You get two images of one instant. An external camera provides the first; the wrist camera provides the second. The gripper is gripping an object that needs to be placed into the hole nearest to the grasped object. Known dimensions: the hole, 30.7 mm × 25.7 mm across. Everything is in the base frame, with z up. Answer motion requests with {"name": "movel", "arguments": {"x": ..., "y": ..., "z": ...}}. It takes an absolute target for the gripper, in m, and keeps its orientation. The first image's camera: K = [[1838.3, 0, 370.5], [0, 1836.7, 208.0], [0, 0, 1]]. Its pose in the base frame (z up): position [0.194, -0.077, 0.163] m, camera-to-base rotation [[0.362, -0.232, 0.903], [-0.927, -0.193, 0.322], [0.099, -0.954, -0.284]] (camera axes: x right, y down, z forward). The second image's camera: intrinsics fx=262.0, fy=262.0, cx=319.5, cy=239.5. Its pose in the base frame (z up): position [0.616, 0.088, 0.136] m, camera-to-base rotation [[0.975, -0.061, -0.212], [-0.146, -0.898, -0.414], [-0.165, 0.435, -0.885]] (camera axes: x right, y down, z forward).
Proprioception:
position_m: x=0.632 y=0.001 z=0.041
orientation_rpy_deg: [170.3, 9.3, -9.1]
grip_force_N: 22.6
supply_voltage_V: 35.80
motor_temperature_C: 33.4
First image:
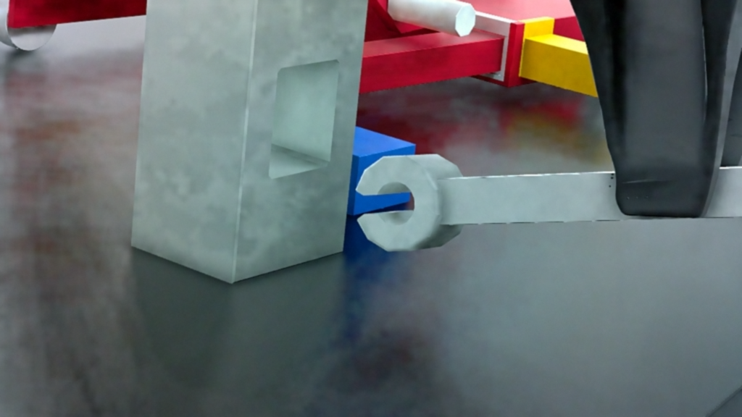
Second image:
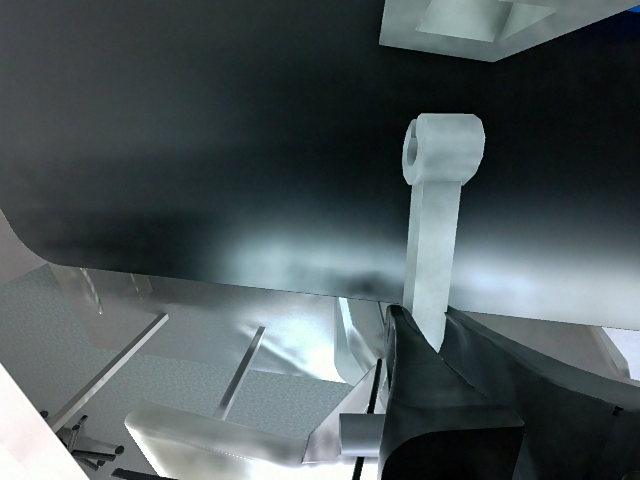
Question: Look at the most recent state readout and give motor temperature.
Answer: 33.4 C

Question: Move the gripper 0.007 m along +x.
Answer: {"name": "movel", "arguments": {"x": 0.639, "y": 0.001, "z": 0.041}}

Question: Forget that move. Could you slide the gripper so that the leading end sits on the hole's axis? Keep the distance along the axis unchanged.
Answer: {"name": "movel", "arguments": {"x": 0.627, "y": 0.002, "z": 0.060}}
